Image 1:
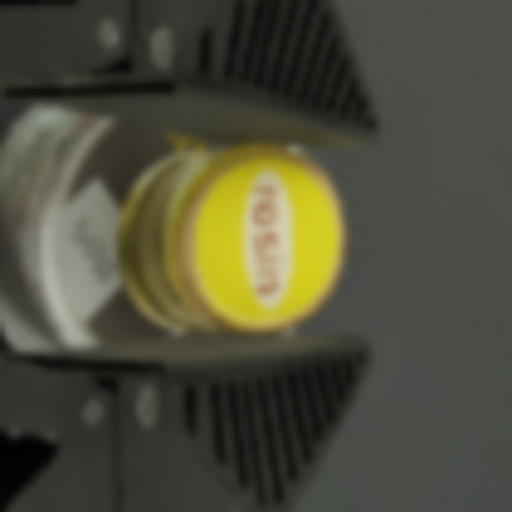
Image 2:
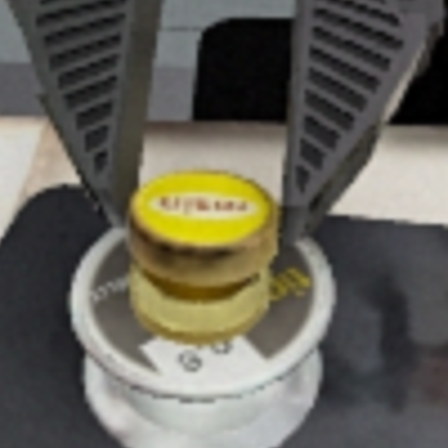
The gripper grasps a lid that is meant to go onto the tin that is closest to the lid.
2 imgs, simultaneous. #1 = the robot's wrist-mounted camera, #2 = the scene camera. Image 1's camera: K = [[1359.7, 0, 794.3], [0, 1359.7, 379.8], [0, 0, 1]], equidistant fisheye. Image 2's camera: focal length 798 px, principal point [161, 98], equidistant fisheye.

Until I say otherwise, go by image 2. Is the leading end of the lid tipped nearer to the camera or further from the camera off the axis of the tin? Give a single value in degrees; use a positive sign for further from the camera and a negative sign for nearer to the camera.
-10.1
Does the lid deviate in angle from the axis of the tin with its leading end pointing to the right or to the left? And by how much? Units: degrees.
left, 1.8°
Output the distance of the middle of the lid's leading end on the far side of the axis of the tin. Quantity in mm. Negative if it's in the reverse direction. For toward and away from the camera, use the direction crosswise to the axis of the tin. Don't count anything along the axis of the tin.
-0.4
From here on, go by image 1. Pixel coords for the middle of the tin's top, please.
[225, 242]
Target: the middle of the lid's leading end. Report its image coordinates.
[246, 239]
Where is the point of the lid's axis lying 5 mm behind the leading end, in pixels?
[259, 239]
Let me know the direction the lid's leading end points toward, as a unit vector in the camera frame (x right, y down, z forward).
[-0.73, -0.09, 0.68]
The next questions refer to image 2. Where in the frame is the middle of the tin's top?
[200, 256]
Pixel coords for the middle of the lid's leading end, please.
[202, 238]
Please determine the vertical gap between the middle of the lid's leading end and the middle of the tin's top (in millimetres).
5.7 mm
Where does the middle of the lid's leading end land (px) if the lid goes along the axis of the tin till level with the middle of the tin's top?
[202, 258]
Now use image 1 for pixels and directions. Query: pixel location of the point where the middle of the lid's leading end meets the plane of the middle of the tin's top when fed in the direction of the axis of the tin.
[227, 239]
